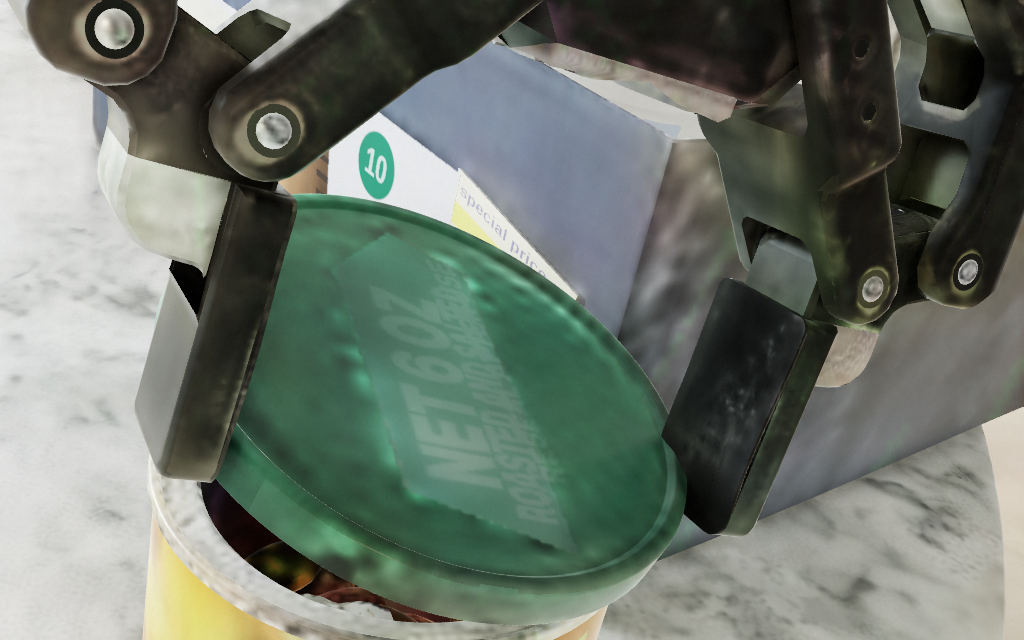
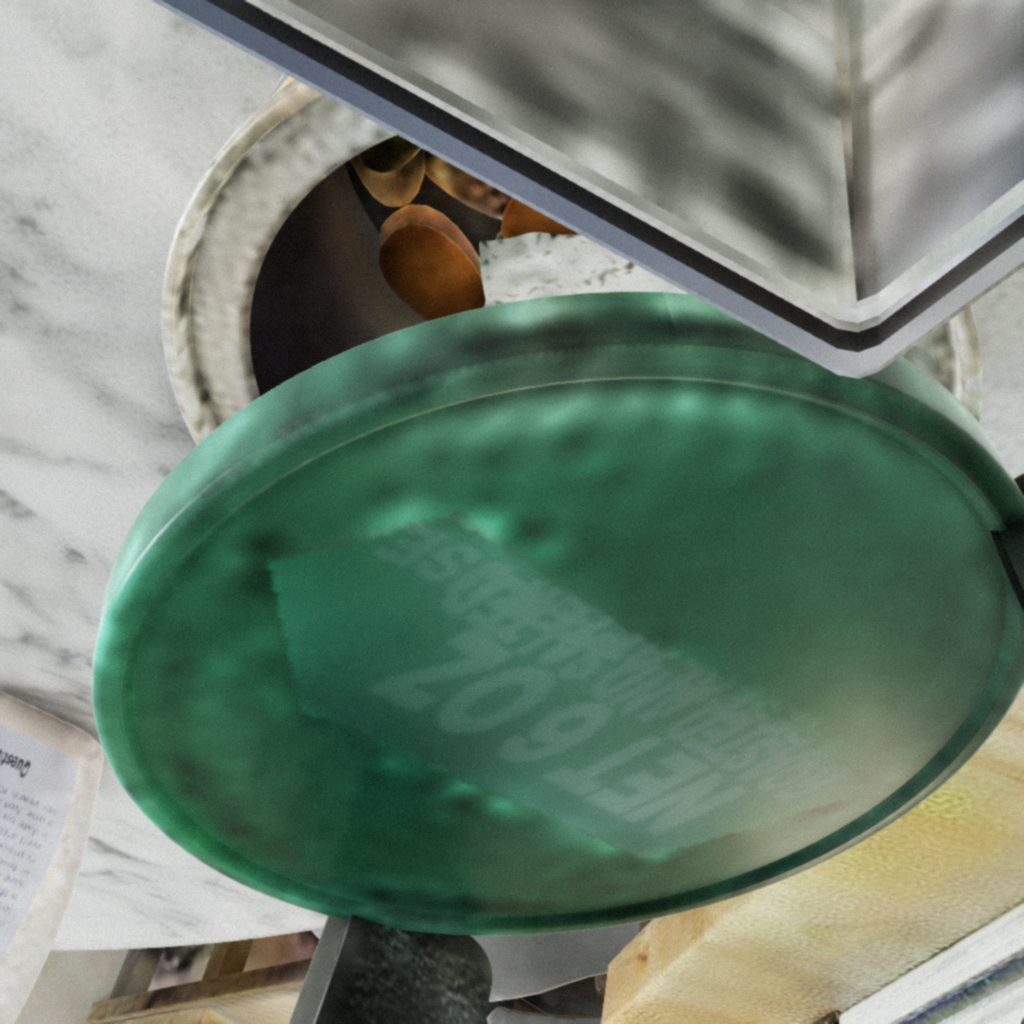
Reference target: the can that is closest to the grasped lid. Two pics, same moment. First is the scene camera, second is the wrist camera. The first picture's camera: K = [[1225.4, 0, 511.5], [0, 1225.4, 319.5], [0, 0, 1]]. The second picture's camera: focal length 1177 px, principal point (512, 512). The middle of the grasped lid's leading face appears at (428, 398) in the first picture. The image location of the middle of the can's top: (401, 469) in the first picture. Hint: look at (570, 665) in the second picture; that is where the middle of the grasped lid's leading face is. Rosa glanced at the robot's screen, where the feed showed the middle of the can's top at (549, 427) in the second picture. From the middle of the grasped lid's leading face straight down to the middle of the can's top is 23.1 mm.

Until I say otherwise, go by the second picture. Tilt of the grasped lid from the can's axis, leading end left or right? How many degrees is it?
15.2 degrees left
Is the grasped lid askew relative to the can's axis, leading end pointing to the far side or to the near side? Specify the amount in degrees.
3.4 degrees to the far side
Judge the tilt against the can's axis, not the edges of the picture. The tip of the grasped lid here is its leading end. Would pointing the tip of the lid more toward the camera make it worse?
No
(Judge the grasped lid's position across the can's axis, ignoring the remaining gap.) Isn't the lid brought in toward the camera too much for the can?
No
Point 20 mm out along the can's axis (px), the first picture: (420, 375)
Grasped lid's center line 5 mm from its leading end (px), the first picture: (442, 375)
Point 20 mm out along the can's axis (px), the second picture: (517, 569)
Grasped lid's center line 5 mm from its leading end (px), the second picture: (577, 707)
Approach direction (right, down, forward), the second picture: [0.17, -0.72, 0.67]
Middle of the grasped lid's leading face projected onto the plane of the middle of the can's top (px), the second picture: (599, 497)
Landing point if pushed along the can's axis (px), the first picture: (404, 511)
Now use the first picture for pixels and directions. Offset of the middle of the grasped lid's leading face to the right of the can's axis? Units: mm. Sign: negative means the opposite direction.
2.0
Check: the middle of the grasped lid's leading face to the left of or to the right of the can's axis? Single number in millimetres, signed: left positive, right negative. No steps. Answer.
-2.0
